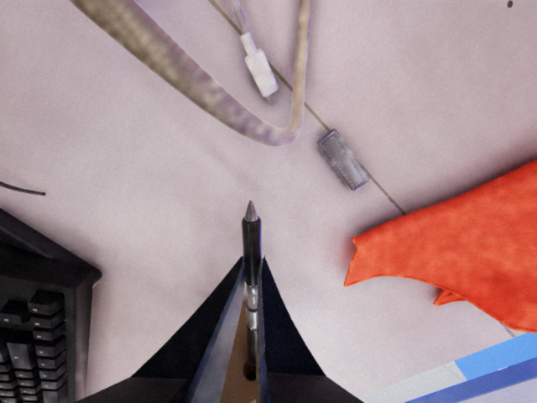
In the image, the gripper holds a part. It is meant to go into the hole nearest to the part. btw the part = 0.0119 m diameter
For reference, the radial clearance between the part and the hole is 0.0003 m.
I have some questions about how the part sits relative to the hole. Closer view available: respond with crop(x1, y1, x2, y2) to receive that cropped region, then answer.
crop(200, 303, 300, 403)
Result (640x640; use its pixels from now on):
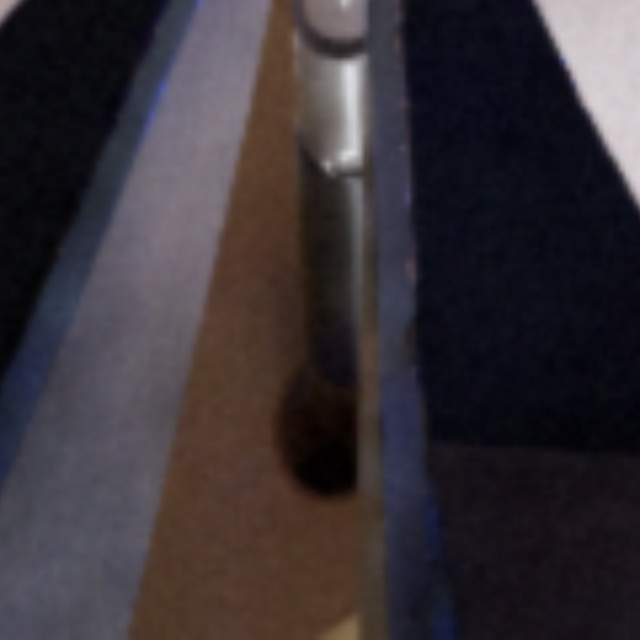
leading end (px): (355, 333)
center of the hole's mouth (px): (333, 423)
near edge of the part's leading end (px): (357, 394)
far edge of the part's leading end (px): (353, 277)
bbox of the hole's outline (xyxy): [278, 357, 388, 494]
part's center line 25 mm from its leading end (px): (351, 205)
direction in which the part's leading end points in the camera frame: [-0.01, 0.91, 0.42]
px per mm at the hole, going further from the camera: 10.9
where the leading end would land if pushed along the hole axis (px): (355, 336)
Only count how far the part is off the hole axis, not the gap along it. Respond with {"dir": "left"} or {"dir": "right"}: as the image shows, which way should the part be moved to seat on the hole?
{"dir": "left"}
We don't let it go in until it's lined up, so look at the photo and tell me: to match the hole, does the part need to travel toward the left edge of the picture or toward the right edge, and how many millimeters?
Toward the left edge, 2.8 mm
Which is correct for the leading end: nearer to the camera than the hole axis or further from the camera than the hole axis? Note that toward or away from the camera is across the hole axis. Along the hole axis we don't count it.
further
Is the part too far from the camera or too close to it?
Too far from the camera, by 8.2 mm.
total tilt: 1°
